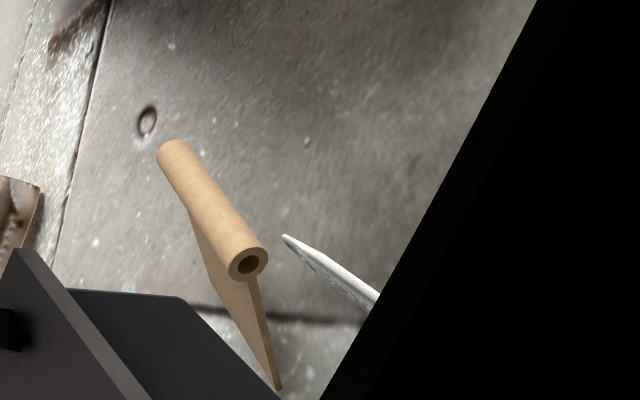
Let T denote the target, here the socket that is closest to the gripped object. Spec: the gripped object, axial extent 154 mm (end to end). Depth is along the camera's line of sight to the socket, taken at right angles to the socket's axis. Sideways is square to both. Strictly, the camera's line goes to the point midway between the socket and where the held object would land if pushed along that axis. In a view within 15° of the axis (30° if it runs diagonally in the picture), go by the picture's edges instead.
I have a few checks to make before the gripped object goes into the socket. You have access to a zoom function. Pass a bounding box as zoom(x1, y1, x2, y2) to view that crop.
zoom(190, 140, 350, 300)
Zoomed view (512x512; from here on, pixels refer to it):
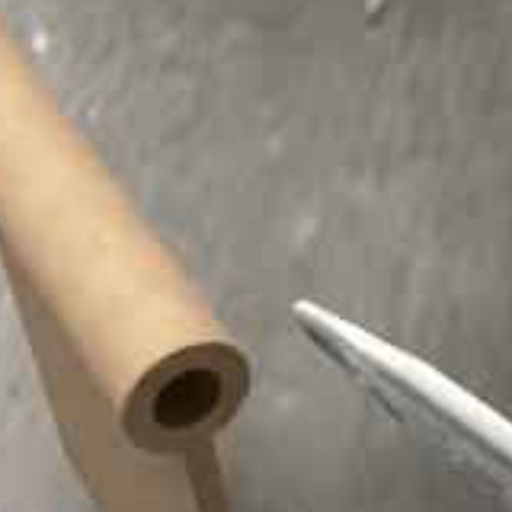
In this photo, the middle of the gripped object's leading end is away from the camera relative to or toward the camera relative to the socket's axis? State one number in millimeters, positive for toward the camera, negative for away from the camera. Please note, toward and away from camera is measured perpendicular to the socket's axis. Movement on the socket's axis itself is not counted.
2
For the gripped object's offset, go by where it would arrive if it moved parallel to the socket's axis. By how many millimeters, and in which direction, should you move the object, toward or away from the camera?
2 mm away from the camera
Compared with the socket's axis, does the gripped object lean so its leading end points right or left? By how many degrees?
left, 13.1 degrees
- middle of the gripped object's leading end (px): (299,310)
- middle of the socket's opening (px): (187,398)
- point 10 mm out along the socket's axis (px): (240,475)
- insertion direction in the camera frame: [-0.50, -0.55, 0.67]
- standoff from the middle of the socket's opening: 1 mm
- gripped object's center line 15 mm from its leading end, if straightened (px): (387,424)
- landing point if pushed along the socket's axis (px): (291,300)
